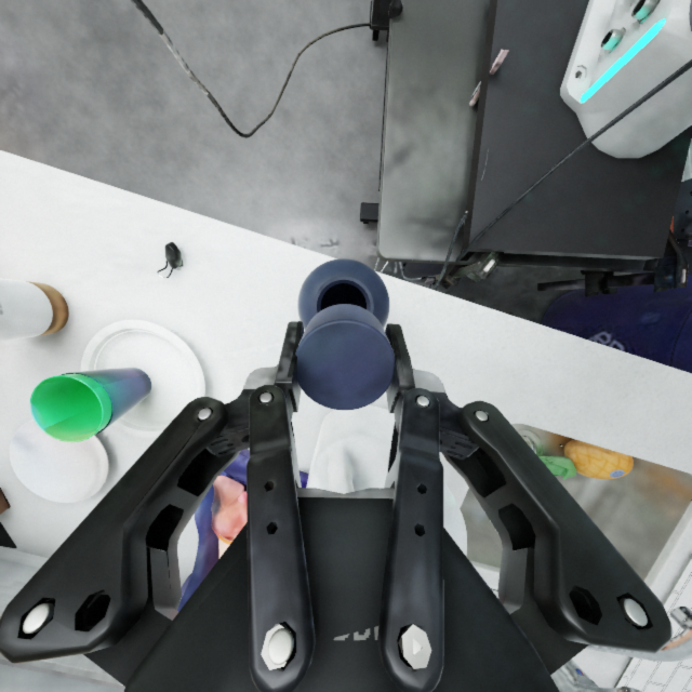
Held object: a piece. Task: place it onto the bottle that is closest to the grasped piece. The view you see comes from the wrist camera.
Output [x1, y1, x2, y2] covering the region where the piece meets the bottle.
[220, 240, 440, 460]
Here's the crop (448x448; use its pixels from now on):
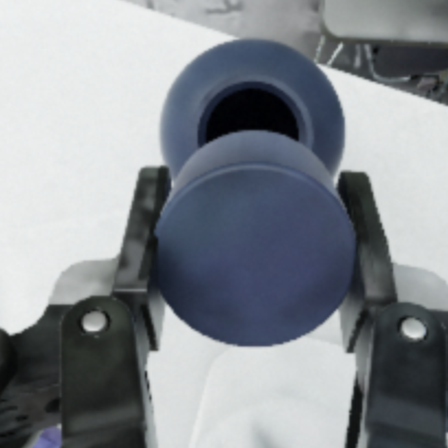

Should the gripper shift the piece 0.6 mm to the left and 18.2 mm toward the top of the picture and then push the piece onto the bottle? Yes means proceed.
No. Swing the piece's back end 13° toward the top of the picture, pivoting on its leading end. Then make that move, and guide it straight on.
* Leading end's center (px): (254, 211)
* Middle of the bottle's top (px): (252, 137)
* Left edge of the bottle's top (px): (189, 137)
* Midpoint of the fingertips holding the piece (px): (254, 191)
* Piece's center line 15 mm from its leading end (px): (254, 236)
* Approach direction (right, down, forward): [-0.01, -0.16, 0.99]
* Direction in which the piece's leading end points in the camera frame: [-0.01, -0.38, 0.92]

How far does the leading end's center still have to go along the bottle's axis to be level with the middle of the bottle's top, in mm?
Hard to tell when looking along the axis: roughly 22 to 38 mm. A side view would help.
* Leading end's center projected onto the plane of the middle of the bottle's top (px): (254, 198)
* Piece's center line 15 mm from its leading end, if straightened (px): (254, 222)
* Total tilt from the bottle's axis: 13°
